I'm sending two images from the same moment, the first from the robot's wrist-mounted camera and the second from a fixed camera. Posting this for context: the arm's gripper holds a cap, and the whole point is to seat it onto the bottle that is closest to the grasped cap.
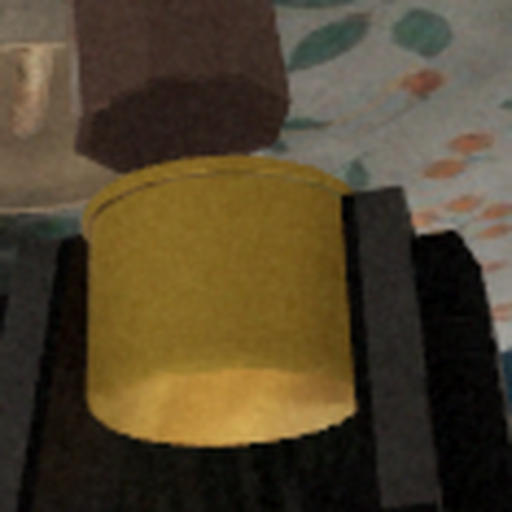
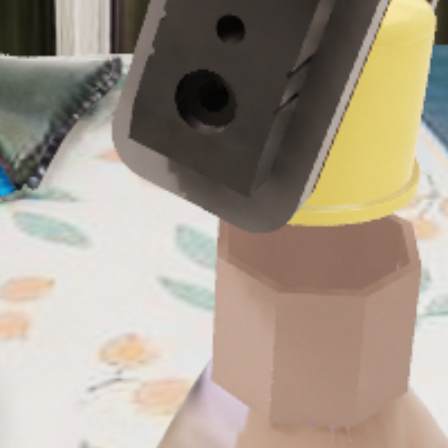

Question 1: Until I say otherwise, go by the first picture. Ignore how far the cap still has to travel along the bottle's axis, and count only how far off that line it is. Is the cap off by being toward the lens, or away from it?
Away from the lens, 3.6 mm.
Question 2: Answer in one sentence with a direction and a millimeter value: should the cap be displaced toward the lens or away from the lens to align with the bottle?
It should be displaced 3.6 mm toward the lens.
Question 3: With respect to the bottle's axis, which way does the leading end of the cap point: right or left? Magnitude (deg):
Right, 5.6°
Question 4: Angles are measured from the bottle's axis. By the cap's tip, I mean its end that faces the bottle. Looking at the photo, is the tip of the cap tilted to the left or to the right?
To the right.
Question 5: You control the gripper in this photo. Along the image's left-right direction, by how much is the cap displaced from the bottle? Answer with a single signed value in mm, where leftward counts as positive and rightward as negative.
-3.1 mm
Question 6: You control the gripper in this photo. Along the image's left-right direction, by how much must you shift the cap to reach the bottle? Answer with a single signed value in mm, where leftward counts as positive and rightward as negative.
+3.1 mm
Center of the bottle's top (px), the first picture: [183, 128]
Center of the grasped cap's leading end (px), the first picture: [221, 217]
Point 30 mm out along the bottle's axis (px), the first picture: [216, 377]
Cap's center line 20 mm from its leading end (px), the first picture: [228, 388]
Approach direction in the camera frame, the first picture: [-0.14, -0.80, 0.59]
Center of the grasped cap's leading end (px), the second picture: [283, 165]
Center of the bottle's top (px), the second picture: [316, 238]
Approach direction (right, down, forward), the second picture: [-0.02, 0.92, 0.38]
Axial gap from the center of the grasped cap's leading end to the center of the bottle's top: 0.0104 m
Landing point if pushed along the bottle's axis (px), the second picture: [278, 239]
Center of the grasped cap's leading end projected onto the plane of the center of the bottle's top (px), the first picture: [210, 139]
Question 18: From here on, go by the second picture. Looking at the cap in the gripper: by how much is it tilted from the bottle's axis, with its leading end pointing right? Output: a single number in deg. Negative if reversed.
-3.1
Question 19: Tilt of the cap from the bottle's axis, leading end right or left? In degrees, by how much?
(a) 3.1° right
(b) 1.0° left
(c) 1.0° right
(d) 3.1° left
d
